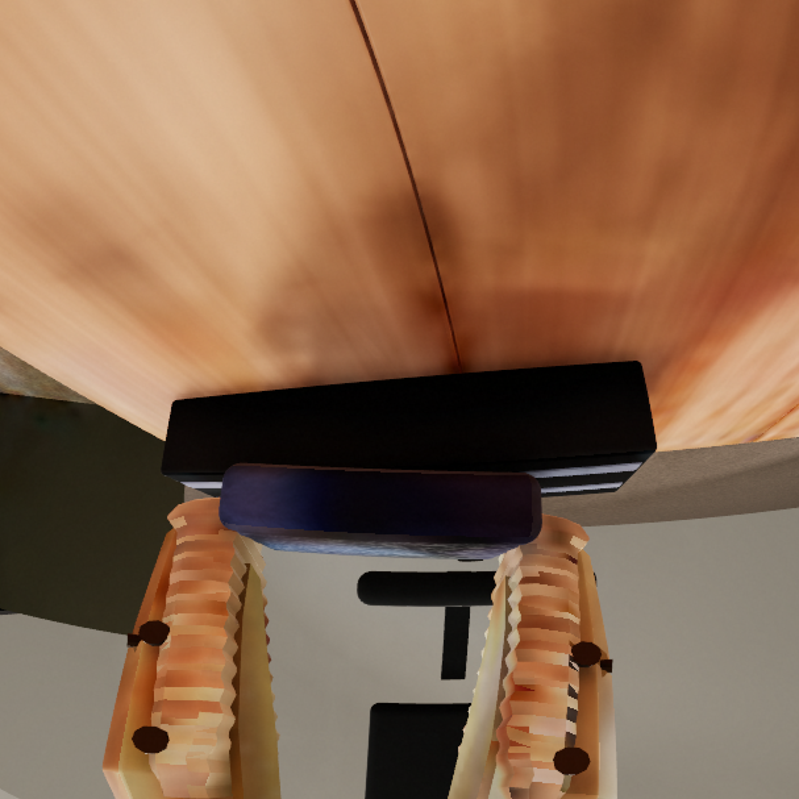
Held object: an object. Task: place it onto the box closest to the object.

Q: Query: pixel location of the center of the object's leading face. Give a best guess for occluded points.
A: [382, 489]
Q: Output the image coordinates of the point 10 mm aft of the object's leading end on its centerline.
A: [381, 523]
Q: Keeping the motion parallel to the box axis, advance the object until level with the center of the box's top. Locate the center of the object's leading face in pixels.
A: [383, 469]
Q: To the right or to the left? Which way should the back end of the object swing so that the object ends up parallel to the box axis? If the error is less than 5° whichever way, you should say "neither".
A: neither
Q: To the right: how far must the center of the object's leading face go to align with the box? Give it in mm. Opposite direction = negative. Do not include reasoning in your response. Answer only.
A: +5.6
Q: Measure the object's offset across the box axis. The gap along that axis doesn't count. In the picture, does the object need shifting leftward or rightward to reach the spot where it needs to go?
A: It needs shifting rightward.
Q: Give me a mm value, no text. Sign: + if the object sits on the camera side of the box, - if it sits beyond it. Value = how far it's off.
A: 27.2
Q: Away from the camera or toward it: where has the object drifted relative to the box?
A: Toward it
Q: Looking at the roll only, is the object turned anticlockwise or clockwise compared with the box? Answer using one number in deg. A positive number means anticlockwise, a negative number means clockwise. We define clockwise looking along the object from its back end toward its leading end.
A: -12
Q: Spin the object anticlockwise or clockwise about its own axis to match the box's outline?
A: Anticlockwise
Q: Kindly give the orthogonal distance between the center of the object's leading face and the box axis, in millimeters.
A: 27.8
